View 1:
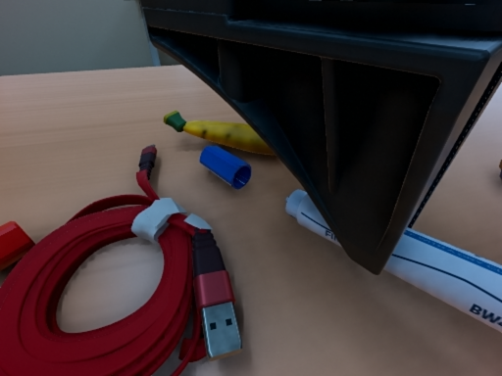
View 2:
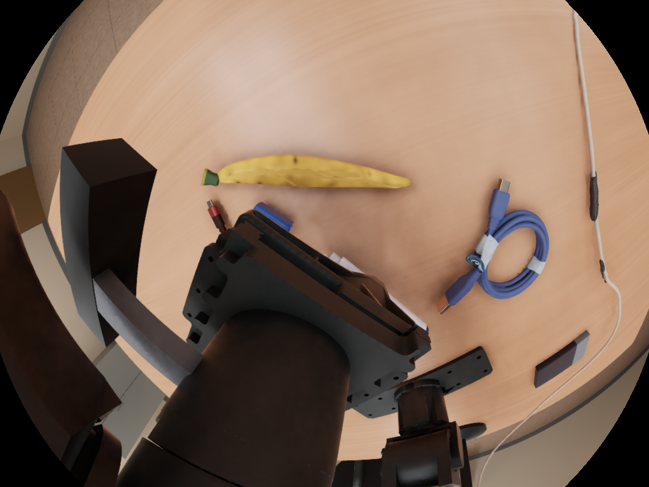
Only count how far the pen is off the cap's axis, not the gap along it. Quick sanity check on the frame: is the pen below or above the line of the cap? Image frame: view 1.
Above
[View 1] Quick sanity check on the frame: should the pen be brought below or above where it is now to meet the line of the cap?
Below
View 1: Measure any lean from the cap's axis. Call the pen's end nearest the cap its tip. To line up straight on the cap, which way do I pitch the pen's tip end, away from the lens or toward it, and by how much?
Toward the lens, 8°
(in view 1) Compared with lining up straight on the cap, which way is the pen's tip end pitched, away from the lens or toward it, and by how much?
Away from the lens, 8°
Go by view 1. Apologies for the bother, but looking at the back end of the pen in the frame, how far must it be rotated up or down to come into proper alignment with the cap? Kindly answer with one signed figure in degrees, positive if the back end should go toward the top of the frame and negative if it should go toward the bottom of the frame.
-6°
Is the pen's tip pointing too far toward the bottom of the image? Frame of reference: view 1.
Yes
